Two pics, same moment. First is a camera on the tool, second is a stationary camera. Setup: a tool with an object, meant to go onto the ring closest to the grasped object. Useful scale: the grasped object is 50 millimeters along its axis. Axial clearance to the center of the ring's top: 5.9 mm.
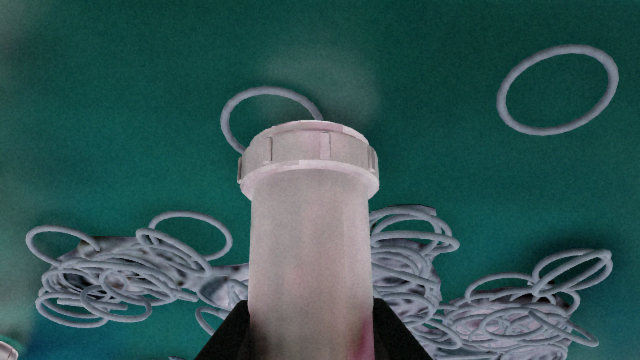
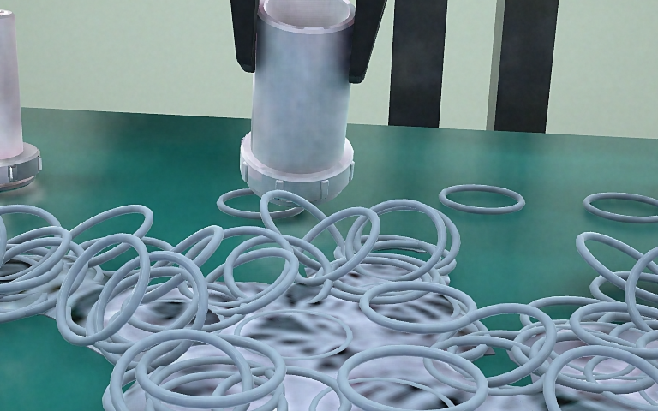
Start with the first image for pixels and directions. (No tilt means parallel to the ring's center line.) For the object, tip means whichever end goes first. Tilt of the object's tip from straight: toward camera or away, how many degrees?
Toward, 18°

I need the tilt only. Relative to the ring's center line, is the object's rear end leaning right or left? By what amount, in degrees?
right, 5°

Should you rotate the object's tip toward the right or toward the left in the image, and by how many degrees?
Toward the right, 5°

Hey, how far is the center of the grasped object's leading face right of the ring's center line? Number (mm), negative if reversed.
8.8

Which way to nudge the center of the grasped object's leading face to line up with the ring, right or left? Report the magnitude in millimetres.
left, 8.8 mm

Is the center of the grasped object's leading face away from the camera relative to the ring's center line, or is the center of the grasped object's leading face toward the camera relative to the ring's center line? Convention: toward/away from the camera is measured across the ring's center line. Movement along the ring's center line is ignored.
toward

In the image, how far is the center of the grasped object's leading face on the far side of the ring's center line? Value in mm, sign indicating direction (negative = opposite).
-1.7

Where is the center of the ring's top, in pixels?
(272, 130)

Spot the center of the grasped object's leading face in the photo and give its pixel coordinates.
(309, 147)

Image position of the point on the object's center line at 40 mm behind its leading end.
(310, 333)

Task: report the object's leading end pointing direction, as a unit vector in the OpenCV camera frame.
[-0.01, -0.92, 0.38]

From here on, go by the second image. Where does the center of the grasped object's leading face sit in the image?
(295, 179)

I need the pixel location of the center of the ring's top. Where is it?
(261, 200)

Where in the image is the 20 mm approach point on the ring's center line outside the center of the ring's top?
(262, 128)

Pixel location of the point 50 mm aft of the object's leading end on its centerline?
(307, 9)

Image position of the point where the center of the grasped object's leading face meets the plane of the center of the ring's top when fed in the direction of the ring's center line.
(294, 200)

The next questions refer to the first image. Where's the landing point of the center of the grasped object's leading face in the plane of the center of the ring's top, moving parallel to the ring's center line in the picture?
(310, 129)

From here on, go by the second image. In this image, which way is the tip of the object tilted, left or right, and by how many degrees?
Left, 2 degrees
